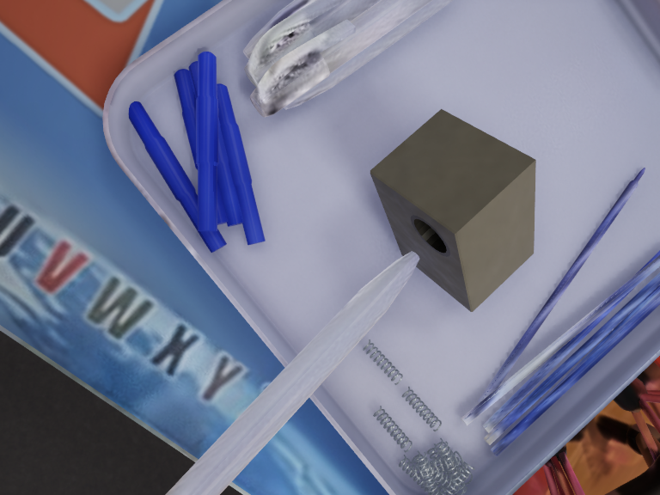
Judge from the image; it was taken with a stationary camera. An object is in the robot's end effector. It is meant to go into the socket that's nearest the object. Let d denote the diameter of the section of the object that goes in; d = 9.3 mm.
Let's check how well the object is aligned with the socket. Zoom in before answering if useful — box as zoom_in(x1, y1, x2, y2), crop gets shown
zoom_in(320, 140, 510, 330)
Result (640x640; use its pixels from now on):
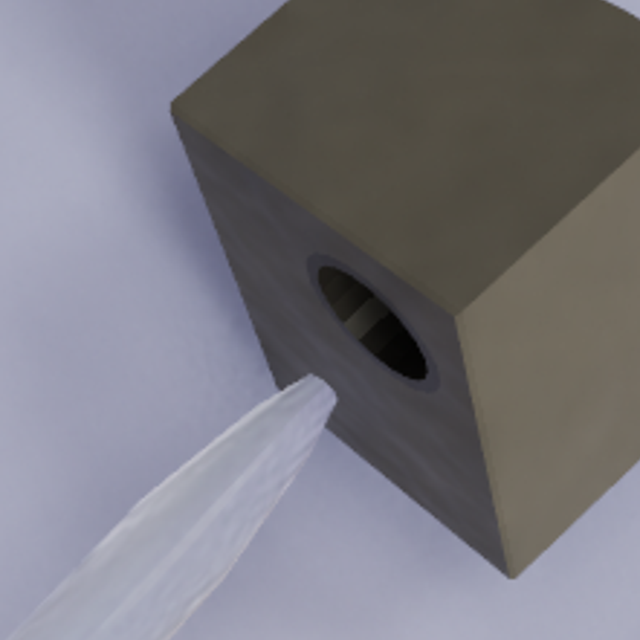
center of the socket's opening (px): (371, 323)
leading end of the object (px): (322, 387)
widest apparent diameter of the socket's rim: 151 px
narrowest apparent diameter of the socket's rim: 45 px
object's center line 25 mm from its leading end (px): (126, 599)
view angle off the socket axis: 72.9°
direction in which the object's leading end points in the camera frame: [0.69, -0.69, 0.23]
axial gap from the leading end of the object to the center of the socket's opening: 5.7 mm
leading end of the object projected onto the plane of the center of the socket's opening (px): (370, 344)
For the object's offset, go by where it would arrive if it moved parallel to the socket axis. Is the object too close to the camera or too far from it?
Too far
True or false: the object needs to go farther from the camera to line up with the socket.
False
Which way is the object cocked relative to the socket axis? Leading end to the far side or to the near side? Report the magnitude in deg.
far side, 4.8°
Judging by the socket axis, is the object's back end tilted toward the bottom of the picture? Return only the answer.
yes
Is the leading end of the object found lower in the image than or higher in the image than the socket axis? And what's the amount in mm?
lower, 1.2 mm
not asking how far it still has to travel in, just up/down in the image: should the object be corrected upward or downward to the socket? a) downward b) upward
b
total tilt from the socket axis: 6.4°
